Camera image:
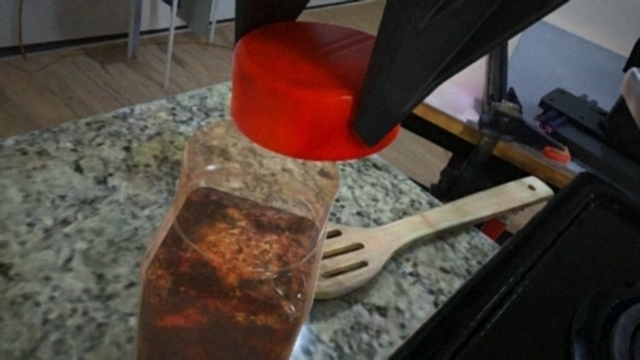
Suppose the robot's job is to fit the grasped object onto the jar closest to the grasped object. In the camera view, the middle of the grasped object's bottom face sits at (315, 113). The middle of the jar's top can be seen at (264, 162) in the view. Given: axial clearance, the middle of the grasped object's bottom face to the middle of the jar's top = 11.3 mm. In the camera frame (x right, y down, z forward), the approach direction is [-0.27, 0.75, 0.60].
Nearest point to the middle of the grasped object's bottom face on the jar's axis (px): (272, 134)
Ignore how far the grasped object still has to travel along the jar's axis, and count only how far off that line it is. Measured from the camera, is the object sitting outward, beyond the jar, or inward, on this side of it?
Outward
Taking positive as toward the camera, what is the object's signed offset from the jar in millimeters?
-19.5 mm
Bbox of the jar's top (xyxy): [183, 116, 339, 218]
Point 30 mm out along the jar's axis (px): (286, 81)
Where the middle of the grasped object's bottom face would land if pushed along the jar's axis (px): (307, 140)
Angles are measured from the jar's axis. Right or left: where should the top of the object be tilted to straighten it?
right
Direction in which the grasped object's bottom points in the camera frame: [-0.11, 0.80, 0.59]
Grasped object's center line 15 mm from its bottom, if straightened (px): (328, 75)
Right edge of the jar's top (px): (341, 185)
